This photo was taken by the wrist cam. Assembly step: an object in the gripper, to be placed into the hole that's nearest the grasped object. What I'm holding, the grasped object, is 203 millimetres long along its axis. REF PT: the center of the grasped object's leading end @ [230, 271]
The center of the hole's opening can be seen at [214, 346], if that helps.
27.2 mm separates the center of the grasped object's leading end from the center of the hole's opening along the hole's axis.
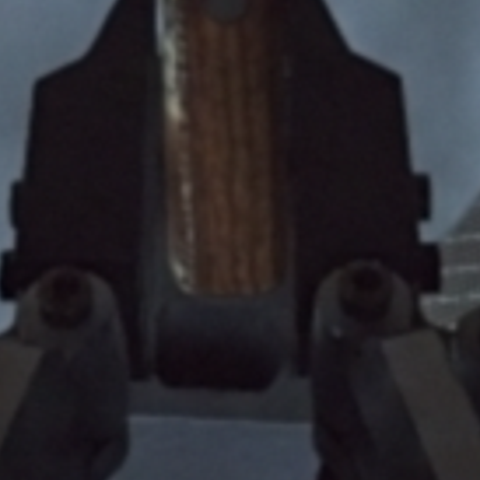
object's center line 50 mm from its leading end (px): [227, 47]
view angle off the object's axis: 37°
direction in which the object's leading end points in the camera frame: [-0.02, 0.75, 0.66]
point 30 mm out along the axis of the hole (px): [233, 243]
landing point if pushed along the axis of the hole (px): [213, 363]

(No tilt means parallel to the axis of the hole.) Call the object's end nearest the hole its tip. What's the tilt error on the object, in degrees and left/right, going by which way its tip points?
7° right

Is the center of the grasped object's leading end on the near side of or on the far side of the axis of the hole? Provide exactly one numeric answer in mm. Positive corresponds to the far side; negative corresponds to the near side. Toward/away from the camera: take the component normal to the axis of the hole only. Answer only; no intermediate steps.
-3.3

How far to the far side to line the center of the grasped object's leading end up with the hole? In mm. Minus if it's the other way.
+3.3
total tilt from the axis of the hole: 7°
